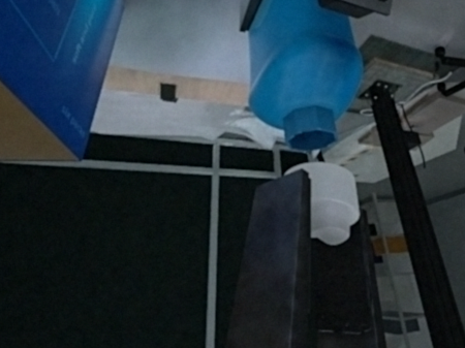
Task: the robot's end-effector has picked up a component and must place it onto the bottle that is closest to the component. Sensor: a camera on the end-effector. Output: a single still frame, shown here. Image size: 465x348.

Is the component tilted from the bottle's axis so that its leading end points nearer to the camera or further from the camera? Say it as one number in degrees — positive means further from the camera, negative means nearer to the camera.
13
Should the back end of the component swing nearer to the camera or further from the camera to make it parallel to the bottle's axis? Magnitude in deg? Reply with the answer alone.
further, 13 degrees
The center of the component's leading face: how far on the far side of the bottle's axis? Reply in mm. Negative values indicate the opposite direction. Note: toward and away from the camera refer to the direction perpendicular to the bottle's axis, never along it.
-2.1
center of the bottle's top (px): (312, 141)
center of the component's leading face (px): (318, 181)
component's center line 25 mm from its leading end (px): (319, 238)
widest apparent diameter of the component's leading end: 71 px
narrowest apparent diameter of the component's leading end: 35 px
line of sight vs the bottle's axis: 66 degrees
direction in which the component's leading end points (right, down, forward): [0.07, -0.76, 0.65]
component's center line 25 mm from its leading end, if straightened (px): (326, 242)
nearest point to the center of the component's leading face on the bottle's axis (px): (317, 183)
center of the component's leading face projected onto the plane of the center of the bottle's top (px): (312, 139)
